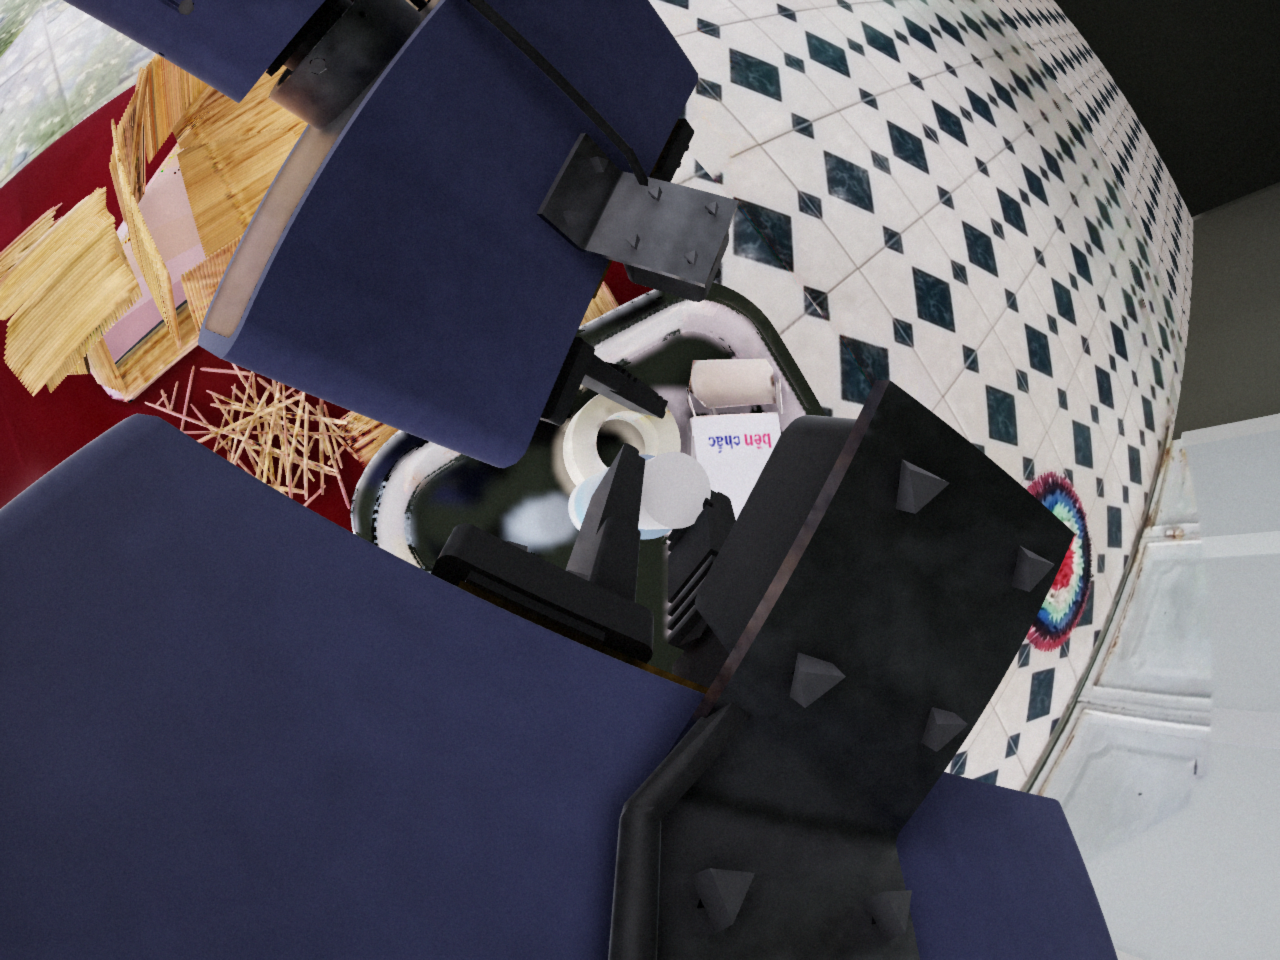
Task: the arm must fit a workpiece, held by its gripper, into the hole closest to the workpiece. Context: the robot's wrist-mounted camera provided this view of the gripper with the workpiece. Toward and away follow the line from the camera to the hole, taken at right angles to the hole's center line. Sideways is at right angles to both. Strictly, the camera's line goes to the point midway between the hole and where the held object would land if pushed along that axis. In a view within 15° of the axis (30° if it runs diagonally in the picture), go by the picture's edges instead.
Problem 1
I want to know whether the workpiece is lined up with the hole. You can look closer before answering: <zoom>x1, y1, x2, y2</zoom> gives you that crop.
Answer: <zoom>380, 300, 760, 680</zoom>
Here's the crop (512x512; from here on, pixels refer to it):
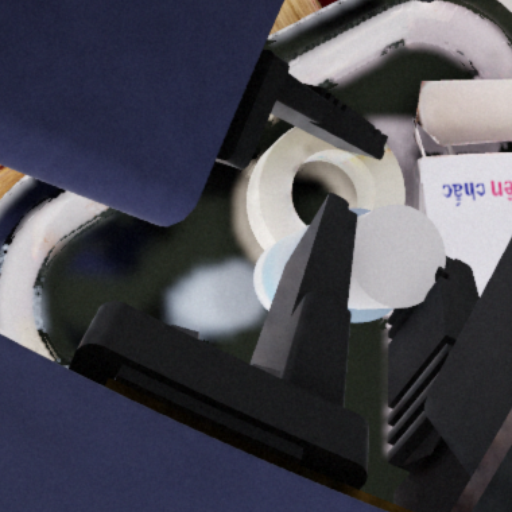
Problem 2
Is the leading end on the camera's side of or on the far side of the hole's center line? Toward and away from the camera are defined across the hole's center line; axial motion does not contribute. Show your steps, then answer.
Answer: Leading end at (291, 279), hole at (334, 192)
Gap along the axis ≈ 20.9 mm
Pushed straight in, it lands at (272, 284)
Its miss has a component of 91.5 px towards the camera
Scale that way ≈ 3.18 px/mm
Offset = 91.5 / 3.18 = 28.8 mm
Answer: camera's side
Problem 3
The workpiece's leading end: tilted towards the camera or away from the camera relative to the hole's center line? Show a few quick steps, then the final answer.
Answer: If it were straight, the workpiece would be seen about 16° from end-on
It's seen about 12° from end-on
Its rear end leans 16 - 12 = 4° towards the camera, so its leading end points away from the camera
Answer: away
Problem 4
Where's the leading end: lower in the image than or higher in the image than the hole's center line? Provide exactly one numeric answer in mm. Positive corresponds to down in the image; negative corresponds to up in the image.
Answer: +18.4
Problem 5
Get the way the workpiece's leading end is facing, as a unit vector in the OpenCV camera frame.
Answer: [-0.27, 0.09, 0.96]
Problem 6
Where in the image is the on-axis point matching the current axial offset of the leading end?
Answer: (357, 179)
